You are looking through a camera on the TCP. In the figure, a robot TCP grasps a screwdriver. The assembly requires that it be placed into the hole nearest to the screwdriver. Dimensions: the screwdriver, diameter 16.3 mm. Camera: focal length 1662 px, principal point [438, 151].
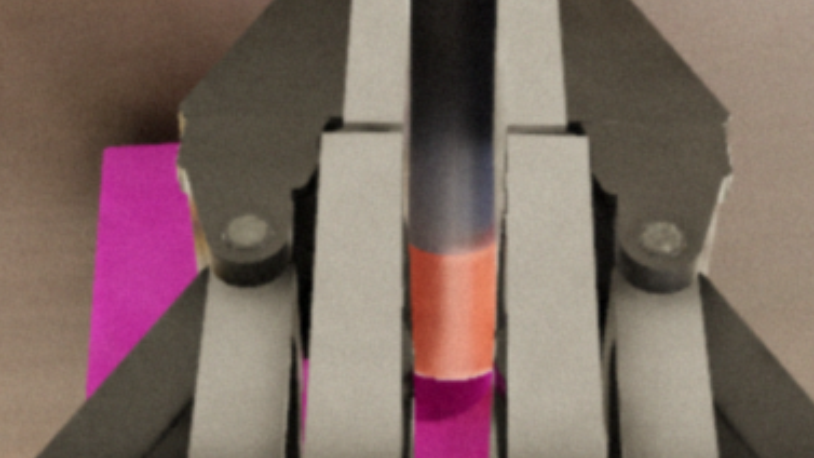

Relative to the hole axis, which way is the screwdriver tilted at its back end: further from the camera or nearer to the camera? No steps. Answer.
further
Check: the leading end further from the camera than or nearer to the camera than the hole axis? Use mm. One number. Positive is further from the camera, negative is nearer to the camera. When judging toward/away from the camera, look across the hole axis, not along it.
0.5
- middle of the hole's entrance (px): [424, 370]
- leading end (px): [449, 348]
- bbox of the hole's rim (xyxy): [357, 323, 492, 421]
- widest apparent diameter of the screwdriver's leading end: 124 px
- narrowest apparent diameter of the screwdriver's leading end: 67 px
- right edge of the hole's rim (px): [492, 372]
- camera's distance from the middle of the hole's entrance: 22.4 cm
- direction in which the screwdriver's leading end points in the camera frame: [-0.01, 0.90, 0.43]
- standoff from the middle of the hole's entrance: 3.9 mm
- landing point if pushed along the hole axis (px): [449, 368]
